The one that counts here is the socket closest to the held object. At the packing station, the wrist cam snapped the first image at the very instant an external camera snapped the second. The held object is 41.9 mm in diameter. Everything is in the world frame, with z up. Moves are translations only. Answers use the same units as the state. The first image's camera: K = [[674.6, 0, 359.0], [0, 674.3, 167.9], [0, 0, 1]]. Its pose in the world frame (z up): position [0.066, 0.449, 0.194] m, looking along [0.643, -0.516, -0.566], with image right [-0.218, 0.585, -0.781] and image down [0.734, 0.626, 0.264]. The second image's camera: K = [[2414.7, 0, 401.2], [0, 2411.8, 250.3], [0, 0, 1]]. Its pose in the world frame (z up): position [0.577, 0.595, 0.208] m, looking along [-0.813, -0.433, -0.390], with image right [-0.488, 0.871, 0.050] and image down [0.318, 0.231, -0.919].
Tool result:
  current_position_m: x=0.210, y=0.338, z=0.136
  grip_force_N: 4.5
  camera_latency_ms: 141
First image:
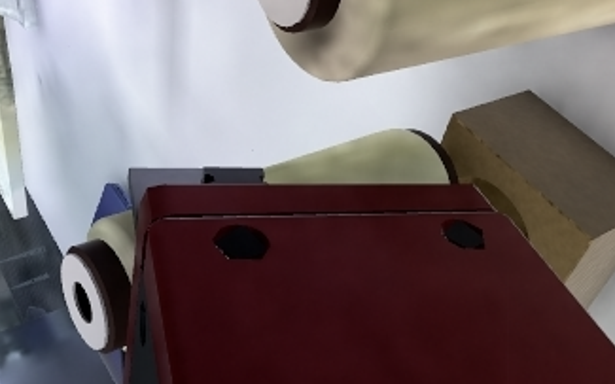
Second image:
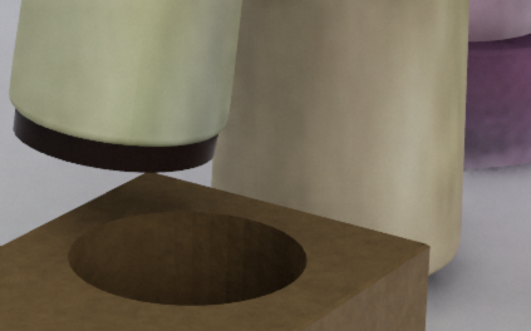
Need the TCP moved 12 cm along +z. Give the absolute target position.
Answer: x=0.210, y=0.338, z=0.256
